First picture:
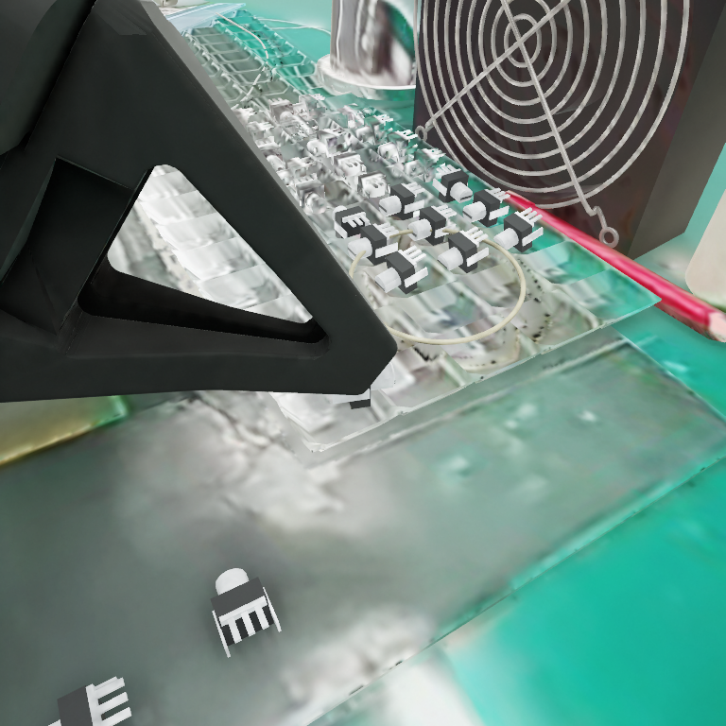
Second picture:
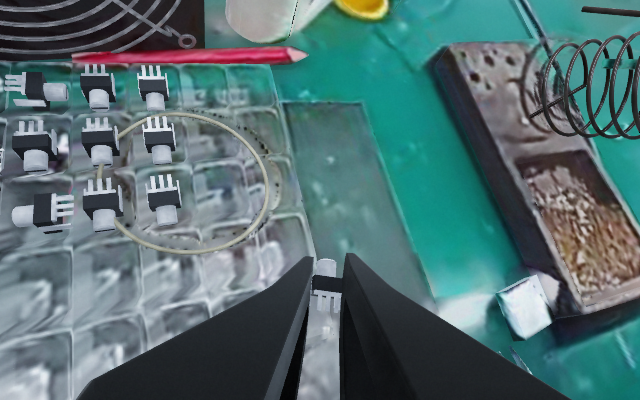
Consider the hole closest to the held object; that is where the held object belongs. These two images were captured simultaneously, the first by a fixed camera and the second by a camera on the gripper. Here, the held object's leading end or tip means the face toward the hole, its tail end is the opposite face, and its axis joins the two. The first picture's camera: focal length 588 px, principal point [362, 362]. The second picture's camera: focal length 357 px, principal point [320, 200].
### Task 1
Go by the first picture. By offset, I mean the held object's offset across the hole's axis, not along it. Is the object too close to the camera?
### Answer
Yes.

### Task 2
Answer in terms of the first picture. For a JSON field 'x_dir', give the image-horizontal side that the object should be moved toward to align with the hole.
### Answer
left

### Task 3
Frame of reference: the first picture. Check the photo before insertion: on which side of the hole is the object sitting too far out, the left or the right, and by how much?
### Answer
The right, 4.9 mm

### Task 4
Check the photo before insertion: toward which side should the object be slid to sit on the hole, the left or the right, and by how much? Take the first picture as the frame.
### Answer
The left, 4.9 mm
